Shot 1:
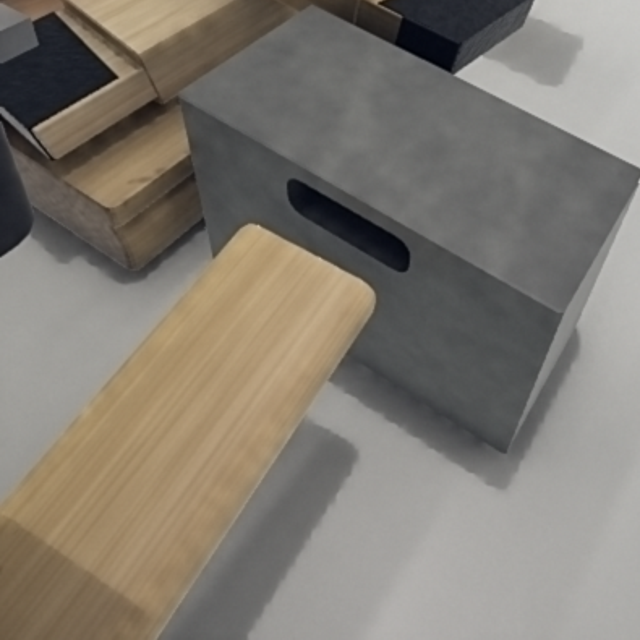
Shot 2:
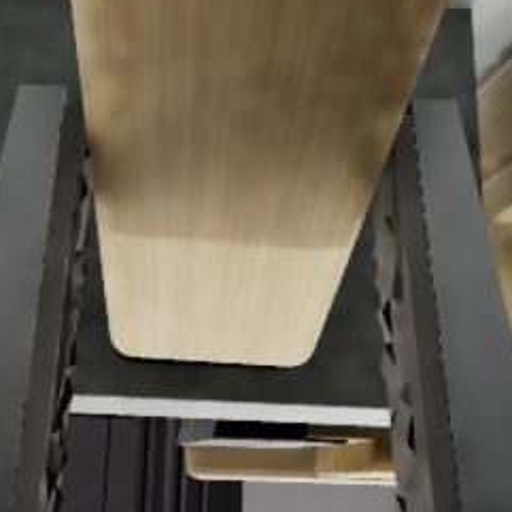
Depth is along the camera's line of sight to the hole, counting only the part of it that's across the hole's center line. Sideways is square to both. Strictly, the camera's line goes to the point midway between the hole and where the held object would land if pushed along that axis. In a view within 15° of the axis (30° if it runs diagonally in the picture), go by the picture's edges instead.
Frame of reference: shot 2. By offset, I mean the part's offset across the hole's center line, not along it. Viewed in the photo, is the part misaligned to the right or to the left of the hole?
Left

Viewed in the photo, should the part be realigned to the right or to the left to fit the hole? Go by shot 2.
Right

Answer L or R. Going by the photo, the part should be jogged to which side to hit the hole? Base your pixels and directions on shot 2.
R

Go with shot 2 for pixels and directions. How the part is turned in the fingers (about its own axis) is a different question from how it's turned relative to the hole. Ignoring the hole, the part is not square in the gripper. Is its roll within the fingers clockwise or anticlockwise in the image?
Clockwise

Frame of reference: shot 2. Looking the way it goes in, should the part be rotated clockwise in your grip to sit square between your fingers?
No

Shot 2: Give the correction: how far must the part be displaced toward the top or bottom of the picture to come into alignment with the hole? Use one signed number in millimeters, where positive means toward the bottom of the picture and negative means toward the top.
-1.4 mm

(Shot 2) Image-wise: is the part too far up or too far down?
Too far down

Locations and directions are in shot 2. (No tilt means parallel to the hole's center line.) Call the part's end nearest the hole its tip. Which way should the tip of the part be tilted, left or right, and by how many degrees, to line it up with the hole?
Left, 3 degrees

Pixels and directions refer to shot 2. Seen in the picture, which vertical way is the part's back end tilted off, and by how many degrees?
Up, 8°

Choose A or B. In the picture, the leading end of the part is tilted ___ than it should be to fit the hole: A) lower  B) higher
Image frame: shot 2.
A

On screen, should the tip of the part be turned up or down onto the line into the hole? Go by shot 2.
up
